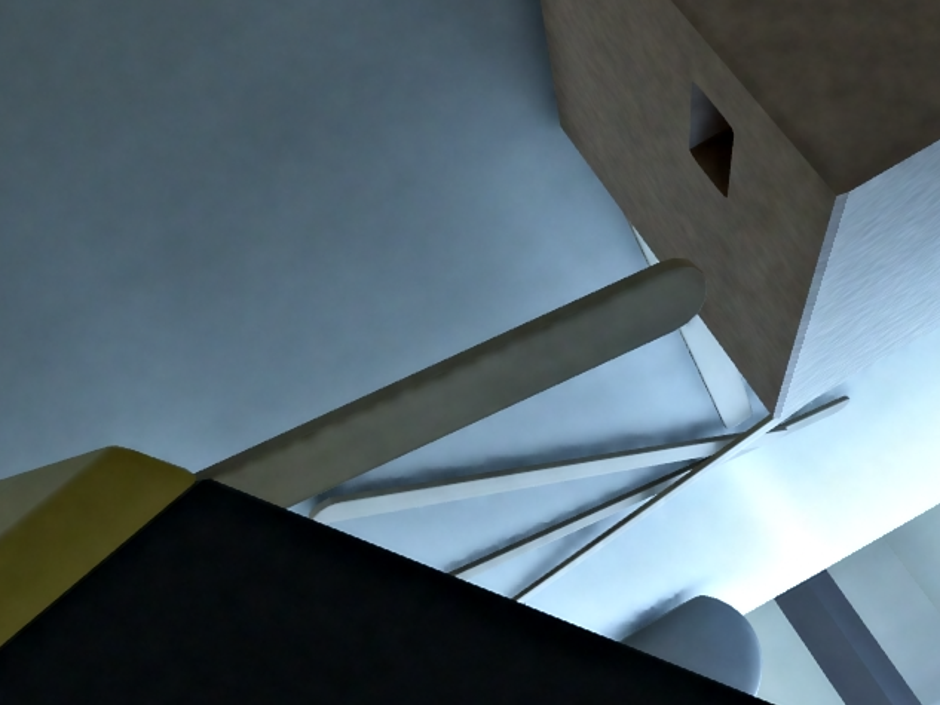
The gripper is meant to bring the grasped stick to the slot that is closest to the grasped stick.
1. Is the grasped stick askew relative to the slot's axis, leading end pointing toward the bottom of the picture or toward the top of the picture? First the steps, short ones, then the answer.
Leading end at (703, 280)
30 mm back along its center line: (332, 449)
If it were straight, that would be at (351, 483)
The difference has a component of 39.5 px toward the top of the picture
At about 13.77 px/mm, that's 39.5 / 13.77 = 2.9 mm
Its rear end leans asin(2.9 / 30) = 6° that way, so its leading end points toward the bottom of the picture
Answer: Down
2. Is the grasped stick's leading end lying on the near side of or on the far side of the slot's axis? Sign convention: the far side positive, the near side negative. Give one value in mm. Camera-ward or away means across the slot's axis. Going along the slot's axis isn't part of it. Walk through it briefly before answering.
Leading end at (703, 280), slot at (710, 142)
Gap along the axis ≈ 3.2 mm
Pushed straight in, it lands at (741, 258)
Its miss has a component of 34.4 px to the far side
Scale that way ≈ 4.19 px/mm
Offset = 34.4 / 4.19 = 8.2 mm
Answer: 8.2
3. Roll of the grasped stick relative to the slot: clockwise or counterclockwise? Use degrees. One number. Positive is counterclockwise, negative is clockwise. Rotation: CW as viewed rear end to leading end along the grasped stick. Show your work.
Across its leading end, its midline runs from (699, 275) to (708, 285)
Matched to the slot, that would run from (699, 273) to (708, 287)
So it's rolled about 22° counterclockwise
Answer: 22
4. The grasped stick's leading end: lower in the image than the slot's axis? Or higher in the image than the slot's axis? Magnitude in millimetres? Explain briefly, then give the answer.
Leading end at (703, 280), slot at (710, 142)
Gap along the axis ≈ 3.2 mm
Pushed straight in, it lands at (741, 258)
Its miss has a component of 116.5 px toward the bottom of the picture
Scale that way ≈ 14.25 px/mm
Offset = 116.5 / 14.25 = 8.2 mm
Answer: 8.2 mm lower
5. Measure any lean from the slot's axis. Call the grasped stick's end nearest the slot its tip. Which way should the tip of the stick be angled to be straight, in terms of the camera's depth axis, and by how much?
Toward the camera, 5°
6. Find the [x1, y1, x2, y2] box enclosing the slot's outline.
[689, 78, 734, 200]
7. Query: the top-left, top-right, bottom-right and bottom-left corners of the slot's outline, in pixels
(691, 78), (734, 129), (727, 200), (689, 152)
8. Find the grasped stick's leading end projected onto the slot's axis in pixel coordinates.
(668, 166)
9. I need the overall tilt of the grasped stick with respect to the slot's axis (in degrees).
7
